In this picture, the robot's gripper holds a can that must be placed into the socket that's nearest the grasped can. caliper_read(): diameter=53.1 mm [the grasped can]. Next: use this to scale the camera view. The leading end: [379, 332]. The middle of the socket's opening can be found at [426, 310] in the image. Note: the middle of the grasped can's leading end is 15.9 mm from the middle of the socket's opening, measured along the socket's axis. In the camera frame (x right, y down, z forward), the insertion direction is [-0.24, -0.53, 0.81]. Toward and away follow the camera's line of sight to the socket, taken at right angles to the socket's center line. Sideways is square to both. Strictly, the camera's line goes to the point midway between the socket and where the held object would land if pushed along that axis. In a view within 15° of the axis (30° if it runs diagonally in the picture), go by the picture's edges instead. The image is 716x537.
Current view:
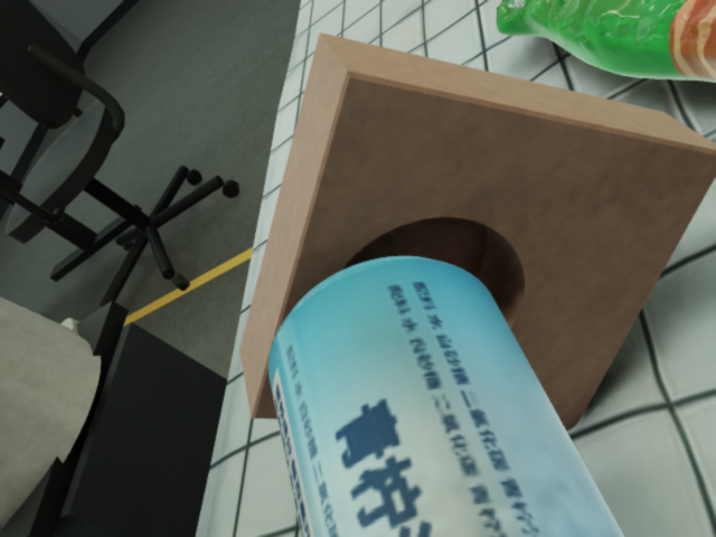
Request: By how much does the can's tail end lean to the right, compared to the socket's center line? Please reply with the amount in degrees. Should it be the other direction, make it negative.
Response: -3
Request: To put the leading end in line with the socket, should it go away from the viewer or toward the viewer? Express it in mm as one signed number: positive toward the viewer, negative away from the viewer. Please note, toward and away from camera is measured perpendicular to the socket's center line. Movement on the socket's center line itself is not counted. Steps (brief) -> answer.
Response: Leading end at [379, 332], socket at [426, 310]
Gap along the axis ≈ 15.9 mm
Pushed straight in, it lands at [362, 294]
Its miss has a component of 42.5 px toward the viewer
Scale that way ≈ 3.07 px/mm
Offset = 42.5 / 3.07 = 13.8 mm
So: -13.8
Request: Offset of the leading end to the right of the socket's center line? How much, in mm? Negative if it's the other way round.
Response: -12.6
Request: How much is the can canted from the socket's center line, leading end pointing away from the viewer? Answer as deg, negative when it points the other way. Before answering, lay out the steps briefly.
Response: If it were straight, the can would be seen about 41° from end-on
It's seen about 49° from end-on
Its tail end leans 49 - 41 = 8° away from the viewer, so its leading end points toward the viewer
So: -8
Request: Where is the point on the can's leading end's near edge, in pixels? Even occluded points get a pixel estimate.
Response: [342, 265]
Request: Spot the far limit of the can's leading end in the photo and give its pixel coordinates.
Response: [409, 388]
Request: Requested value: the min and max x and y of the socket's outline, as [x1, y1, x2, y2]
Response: [322, 217, 524, 390]
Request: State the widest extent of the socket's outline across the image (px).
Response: 212 px
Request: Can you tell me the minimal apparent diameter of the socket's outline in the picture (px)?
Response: 160 px
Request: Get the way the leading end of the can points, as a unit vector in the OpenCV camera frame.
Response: [-0.24, -0.65, 0.72]
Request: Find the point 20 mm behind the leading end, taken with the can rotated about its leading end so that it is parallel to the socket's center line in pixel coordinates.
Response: [404, 391]
